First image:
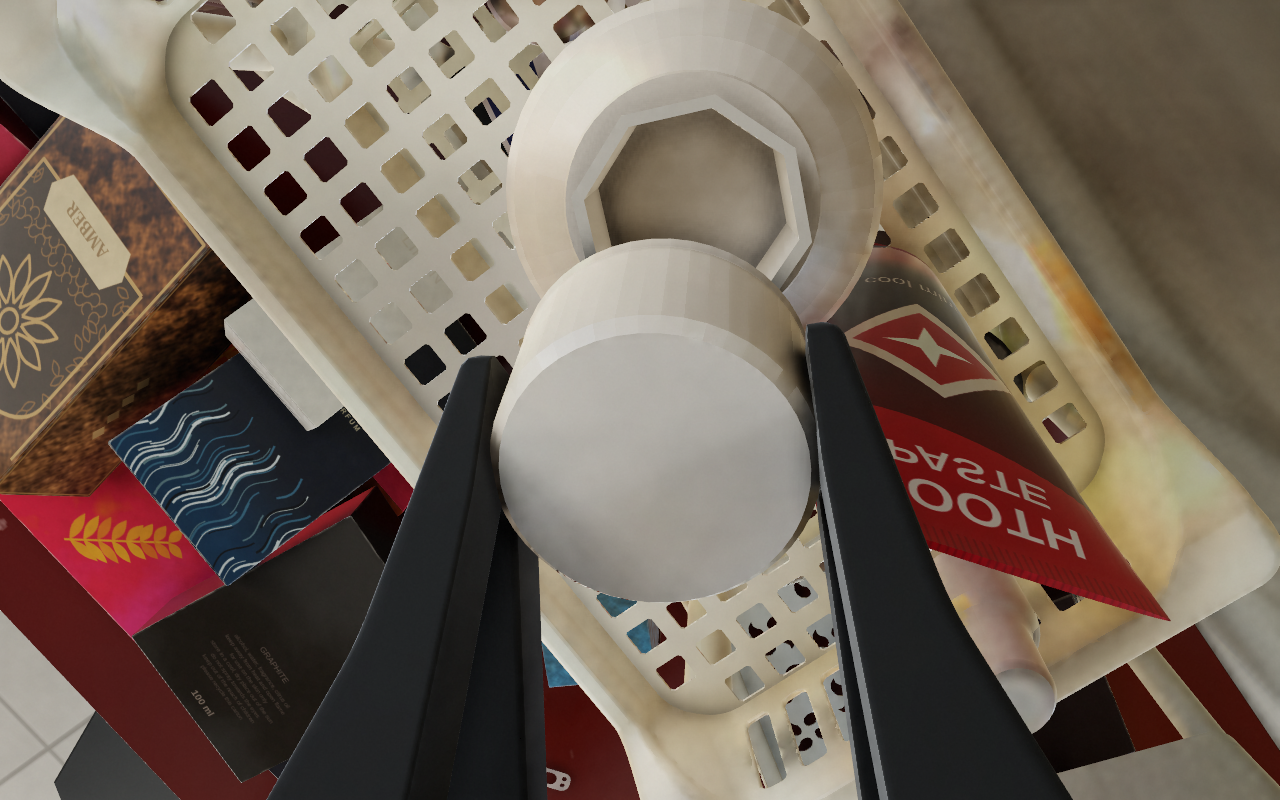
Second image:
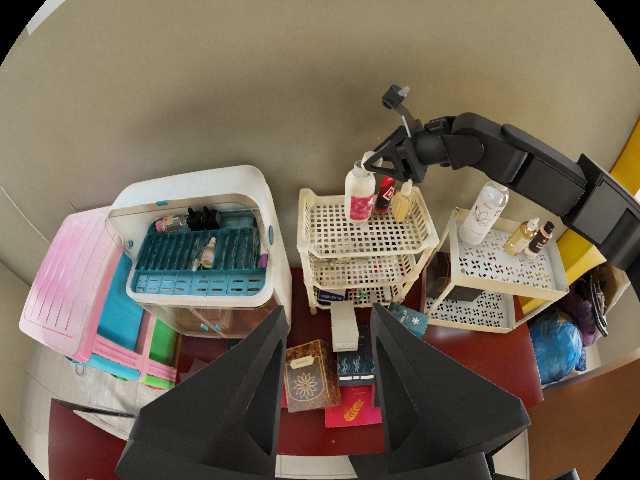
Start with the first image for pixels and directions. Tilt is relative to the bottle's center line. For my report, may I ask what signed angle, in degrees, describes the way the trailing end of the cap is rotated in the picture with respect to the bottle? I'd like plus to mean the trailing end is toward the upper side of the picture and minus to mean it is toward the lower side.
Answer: -11°
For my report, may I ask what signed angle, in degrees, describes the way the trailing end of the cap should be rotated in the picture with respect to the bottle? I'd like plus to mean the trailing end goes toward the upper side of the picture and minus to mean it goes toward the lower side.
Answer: +11°
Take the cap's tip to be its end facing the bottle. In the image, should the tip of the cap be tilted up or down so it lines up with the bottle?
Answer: down
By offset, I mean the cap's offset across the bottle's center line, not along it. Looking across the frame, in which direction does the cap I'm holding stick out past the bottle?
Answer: To the left.
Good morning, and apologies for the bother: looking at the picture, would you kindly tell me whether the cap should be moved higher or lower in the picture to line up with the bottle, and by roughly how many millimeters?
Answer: Higher, by 18.0 mm
